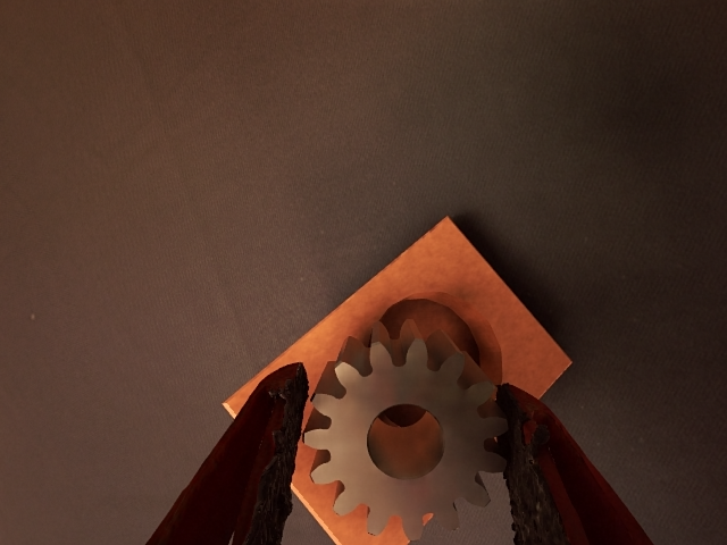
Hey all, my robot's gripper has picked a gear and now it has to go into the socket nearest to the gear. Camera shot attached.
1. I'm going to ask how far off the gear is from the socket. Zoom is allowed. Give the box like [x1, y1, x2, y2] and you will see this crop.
[90, 115, 520, 545]
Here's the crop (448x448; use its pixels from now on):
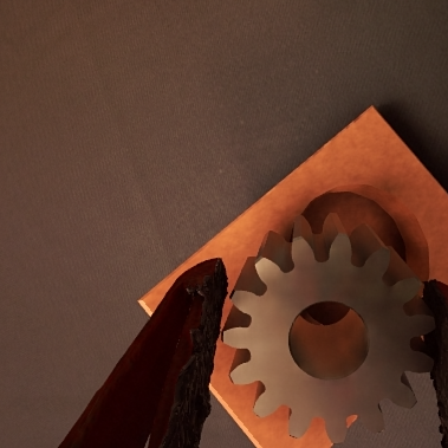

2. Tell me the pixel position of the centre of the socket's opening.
(360,258)

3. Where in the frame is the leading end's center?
(322,295)

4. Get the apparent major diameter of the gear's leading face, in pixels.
167 px

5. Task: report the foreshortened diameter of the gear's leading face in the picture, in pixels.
163 px

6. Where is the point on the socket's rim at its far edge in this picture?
(430,267)

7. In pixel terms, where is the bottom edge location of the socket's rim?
(353,337)

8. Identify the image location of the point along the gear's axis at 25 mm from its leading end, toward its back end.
(328,340)

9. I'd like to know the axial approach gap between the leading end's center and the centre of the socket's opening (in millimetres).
11.4 mm

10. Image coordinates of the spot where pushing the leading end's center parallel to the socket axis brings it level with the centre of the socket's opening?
(311,291)

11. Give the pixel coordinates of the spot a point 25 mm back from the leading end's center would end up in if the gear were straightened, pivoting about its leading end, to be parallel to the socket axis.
(356,306)

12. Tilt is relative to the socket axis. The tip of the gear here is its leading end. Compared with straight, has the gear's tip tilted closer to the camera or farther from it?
Farther from the camera.

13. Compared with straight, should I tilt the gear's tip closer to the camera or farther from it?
Closer to the camera.

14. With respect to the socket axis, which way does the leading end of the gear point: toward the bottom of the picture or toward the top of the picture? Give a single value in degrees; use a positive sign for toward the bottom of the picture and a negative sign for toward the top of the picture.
-17

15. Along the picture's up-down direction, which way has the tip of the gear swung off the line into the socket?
Upward

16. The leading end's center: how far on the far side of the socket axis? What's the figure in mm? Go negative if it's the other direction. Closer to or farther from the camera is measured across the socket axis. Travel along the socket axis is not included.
-13.4

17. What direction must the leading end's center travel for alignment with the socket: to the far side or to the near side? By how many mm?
far side, 13.4 mm

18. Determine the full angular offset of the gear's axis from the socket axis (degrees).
20°
